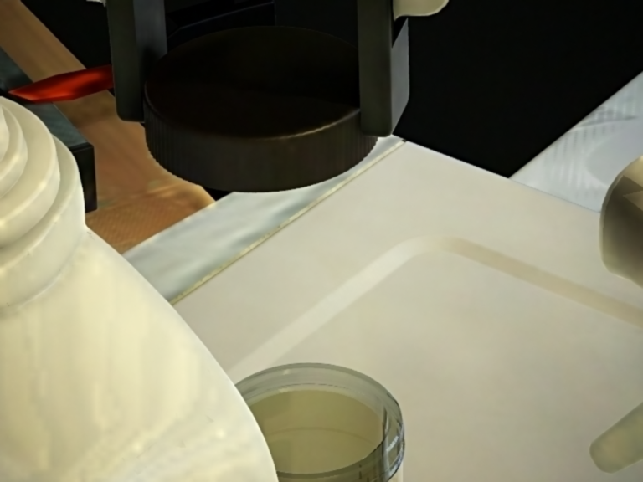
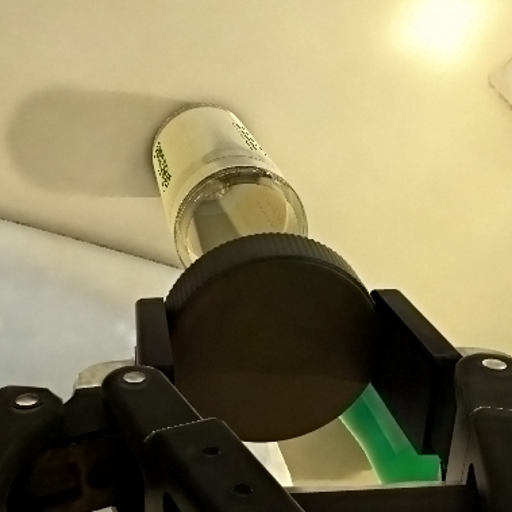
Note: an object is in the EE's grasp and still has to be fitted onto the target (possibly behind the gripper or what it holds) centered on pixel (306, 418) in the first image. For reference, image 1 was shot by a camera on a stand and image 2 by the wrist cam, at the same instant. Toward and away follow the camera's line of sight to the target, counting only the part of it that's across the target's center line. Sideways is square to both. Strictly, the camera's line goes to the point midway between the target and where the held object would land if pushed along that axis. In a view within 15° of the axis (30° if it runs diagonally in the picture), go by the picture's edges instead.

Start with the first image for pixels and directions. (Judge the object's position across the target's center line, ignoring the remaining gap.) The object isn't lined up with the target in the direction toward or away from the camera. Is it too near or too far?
Too far
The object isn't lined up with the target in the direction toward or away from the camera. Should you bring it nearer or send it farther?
Nearer
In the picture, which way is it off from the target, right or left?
left
